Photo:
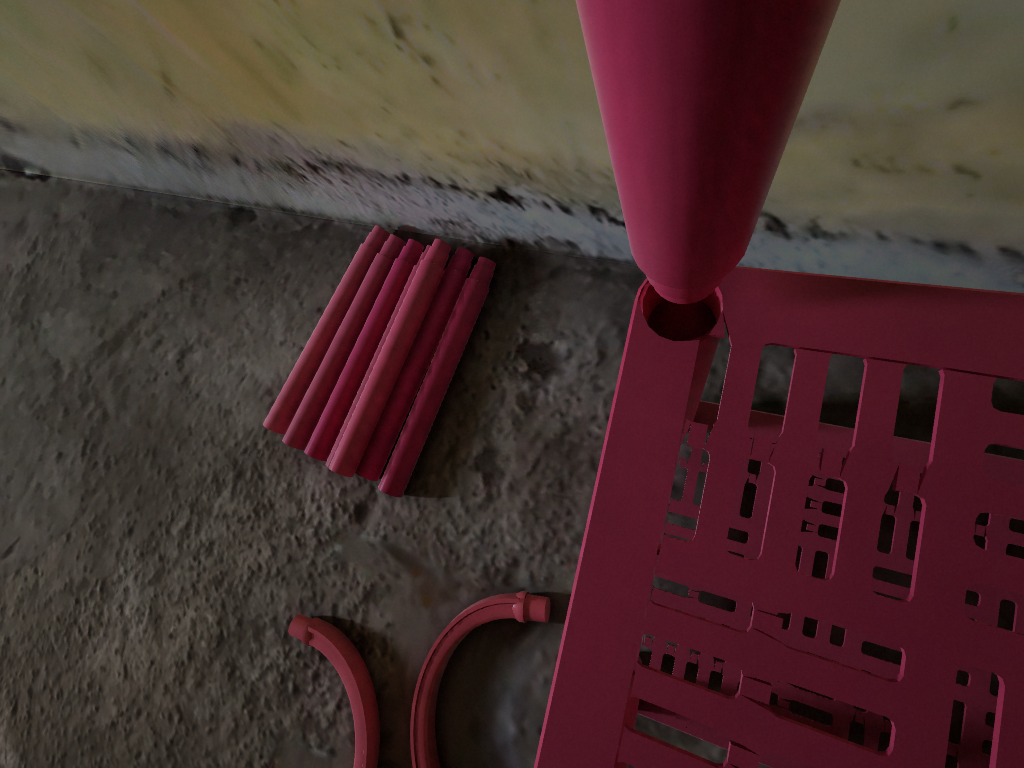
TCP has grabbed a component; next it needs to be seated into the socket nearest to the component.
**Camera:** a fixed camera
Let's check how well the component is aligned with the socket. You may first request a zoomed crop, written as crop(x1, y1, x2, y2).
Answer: crop(550, 120, 840, 410)
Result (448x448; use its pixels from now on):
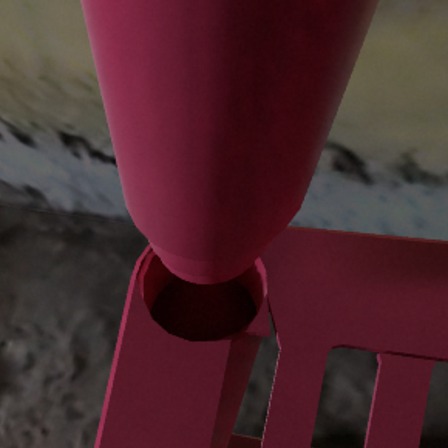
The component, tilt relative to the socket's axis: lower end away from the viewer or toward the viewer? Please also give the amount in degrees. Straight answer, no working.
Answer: away, 4 degrees
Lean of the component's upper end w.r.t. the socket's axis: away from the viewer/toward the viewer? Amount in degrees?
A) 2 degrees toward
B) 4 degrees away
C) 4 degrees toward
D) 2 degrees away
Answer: C
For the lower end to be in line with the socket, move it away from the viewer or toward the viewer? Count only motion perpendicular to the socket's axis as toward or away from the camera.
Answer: toward
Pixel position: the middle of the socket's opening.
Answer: (203, 285)
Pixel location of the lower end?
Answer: (209, 232)
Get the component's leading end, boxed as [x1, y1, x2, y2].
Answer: [154, 182, 266, 284]
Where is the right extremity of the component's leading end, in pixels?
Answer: (266, 231)
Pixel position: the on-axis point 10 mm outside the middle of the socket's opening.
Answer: (204, 266)
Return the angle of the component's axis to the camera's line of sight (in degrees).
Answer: 19 degrees
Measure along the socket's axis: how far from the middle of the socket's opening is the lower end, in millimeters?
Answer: 10.7 mm
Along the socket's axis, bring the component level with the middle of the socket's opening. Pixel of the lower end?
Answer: (208, 255)
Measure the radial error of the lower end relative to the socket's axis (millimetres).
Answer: 5.7 mm
